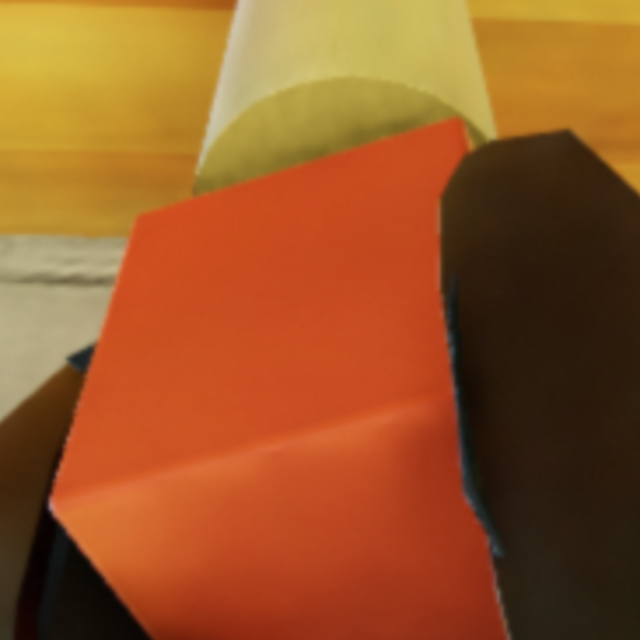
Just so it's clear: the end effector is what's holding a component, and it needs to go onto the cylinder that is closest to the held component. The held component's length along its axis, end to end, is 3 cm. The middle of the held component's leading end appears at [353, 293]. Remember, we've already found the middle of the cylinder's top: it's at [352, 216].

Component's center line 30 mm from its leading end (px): [353, 585]
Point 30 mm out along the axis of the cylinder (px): [351, 478]
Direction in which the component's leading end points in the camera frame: [-0.03, -0.53, 0.85]
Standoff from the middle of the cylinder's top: 4.7 mm
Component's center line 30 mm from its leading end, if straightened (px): [353, 588]

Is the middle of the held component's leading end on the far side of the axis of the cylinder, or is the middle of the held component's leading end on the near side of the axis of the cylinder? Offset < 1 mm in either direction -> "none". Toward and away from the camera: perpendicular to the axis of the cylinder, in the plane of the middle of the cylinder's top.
Far side

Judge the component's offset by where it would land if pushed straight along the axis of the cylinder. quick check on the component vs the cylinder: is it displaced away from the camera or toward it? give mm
away from the camera, 5.1 mm

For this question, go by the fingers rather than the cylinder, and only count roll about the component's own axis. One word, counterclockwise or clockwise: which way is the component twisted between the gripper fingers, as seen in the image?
clockwise

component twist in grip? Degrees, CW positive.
+13°

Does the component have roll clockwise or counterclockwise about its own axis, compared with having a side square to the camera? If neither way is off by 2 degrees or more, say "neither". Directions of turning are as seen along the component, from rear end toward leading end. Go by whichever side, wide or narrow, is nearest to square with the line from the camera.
Counterclockwise
